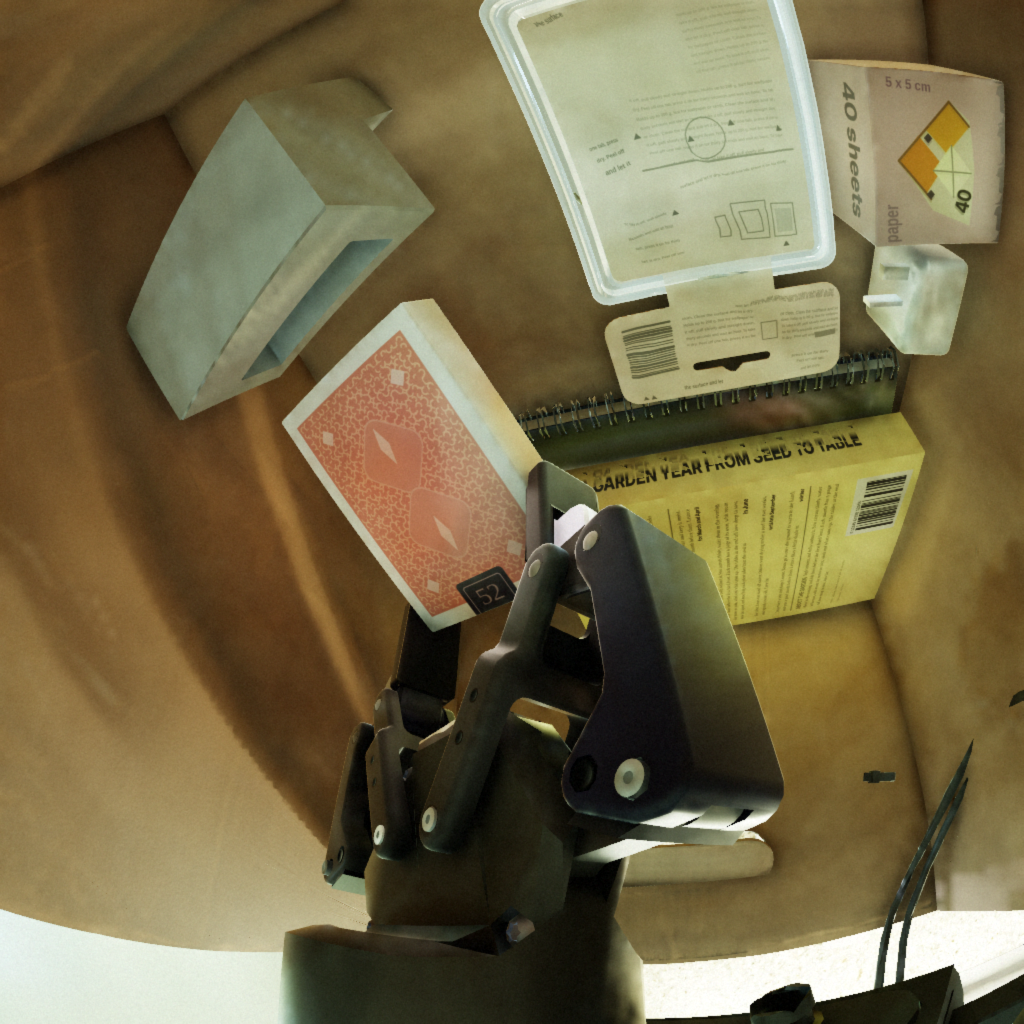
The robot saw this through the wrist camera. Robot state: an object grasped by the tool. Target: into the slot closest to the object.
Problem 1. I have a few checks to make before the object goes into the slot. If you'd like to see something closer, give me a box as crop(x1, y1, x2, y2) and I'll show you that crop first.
crop(150, 130, 690, 670)
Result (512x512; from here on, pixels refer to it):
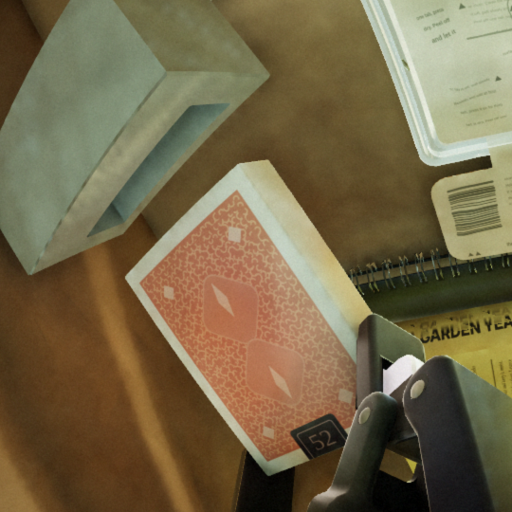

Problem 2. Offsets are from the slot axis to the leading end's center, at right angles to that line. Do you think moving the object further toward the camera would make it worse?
No

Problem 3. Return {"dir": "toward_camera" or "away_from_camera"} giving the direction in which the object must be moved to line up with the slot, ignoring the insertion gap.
{"dir": "toward_camera"}

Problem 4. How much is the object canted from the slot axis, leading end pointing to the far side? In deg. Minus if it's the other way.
1

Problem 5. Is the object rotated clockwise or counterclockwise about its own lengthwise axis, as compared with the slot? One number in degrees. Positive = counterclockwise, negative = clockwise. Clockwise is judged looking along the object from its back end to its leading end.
-3

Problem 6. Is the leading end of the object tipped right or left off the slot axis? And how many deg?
Right, 1 degree

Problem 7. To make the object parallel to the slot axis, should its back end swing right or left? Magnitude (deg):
Right, 1 degree

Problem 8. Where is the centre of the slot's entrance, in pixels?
(150, 173)

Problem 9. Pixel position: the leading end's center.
(189, 220)

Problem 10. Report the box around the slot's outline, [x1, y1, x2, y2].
[85, 102, 231, 238]

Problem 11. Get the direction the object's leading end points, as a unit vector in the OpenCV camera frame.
[-0.55, -0.81, -0.19]

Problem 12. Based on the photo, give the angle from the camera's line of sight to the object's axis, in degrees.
77 degrees

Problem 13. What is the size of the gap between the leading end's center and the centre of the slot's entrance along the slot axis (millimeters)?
20.1 mm

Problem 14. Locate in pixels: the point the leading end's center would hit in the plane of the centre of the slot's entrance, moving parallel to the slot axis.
(157, 175)

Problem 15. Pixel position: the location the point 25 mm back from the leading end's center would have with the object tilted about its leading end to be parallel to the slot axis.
(231, 278)

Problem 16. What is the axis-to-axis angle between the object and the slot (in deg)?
2 degrees
